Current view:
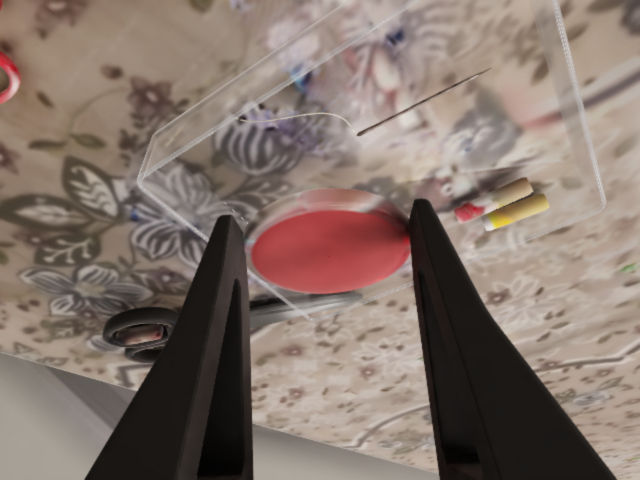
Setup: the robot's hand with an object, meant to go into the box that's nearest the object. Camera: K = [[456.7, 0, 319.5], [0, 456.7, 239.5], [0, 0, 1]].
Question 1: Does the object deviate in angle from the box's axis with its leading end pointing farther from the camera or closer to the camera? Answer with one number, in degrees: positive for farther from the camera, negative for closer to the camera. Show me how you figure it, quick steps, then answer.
Leading end at (327, 239)
10 mm back along its center line: (329, 270)
If it were straight, that would be at (329, 267)
The difference has a component of 3.6 px farther from the camera
At about 2.33 px/mm, that's 3.6 / 2.33 = 1.5 mm
Its rear end leans asin(1.5 / 10) = 9° that way, so its leading end points closer to the camera
=> -9
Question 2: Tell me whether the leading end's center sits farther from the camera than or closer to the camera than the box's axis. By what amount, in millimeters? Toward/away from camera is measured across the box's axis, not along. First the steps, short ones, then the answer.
Leading end at (327, 239), box at (383, 196)
Gap along the axis ≈ 5.9 mm
Pushed straight in, it lands at (326, 224)
Its miss has a component of 20.5 px farther from the camera
Scale that way ≈ 2.51 px/mm
Offset = 20.5 / 2.51 = 8.2 mm
=> 8.2 mm farther
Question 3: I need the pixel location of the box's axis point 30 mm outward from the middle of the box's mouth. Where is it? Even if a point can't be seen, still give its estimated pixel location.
(400, 283)
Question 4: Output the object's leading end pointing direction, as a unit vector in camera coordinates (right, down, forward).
[-0.06, -0.83, 0.55]
